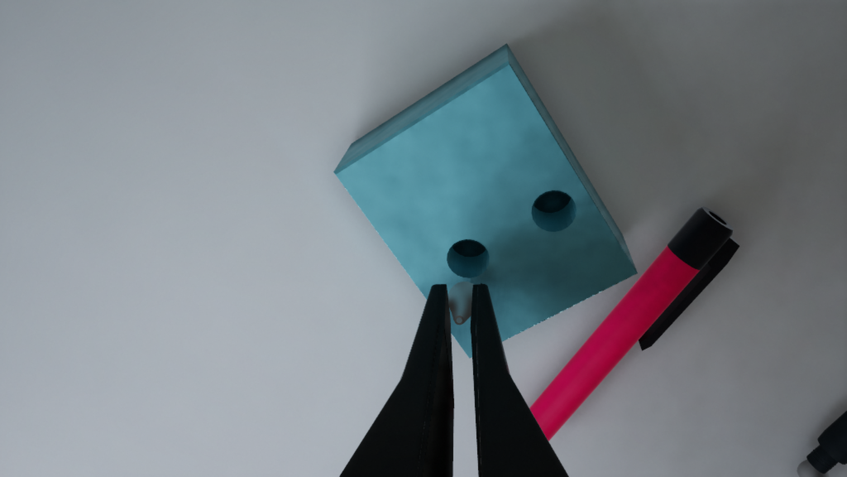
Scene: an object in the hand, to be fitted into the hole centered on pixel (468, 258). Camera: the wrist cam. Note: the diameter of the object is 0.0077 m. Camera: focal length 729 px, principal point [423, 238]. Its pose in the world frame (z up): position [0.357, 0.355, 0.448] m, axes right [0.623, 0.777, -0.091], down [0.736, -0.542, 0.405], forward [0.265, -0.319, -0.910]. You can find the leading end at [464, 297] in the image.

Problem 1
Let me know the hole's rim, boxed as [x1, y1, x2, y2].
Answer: [446, 239, 489, 277]

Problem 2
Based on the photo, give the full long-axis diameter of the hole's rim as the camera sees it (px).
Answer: 42 px

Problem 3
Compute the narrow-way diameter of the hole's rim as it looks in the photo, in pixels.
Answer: 38 px

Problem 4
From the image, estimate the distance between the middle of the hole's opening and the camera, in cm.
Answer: 16.9 cm

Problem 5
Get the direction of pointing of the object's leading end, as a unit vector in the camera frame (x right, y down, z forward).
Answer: [0.12, -0.16, 0.98]

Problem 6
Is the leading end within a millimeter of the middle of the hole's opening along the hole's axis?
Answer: No

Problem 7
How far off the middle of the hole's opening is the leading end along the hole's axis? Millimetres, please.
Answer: 4 mm

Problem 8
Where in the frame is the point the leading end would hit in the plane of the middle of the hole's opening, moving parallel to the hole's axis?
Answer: [465, 289]

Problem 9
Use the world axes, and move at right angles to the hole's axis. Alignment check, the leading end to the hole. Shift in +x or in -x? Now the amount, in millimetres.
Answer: -x, 6 mm

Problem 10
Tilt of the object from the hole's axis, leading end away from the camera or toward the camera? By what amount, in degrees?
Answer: Away, 15°

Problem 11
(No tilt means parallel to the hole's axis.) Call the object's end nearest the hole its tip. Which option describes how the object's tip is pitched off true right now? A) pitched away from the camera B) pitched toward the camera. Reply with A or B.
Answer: A

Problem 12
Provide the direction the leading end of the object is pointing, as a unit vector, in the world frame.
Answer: [0.22, -0.13, -0.97]

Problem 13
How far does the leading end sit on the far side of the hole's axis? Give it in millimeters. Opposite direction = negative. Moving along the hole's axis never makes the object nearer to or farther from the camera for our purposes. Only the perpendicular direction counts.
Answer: 8

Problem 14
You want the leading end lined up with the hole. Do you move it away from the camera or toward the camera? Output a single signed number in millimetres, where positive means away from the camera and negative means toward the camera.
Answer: -8

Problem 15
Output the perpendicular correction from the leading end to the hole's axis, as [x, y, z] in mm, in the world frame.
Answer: [-6.0, 5.3, 0.0]

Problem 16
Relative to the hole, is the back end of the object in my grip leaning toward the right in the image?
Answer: No

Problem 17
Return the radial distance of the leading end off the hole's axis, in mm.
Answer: 8 mm
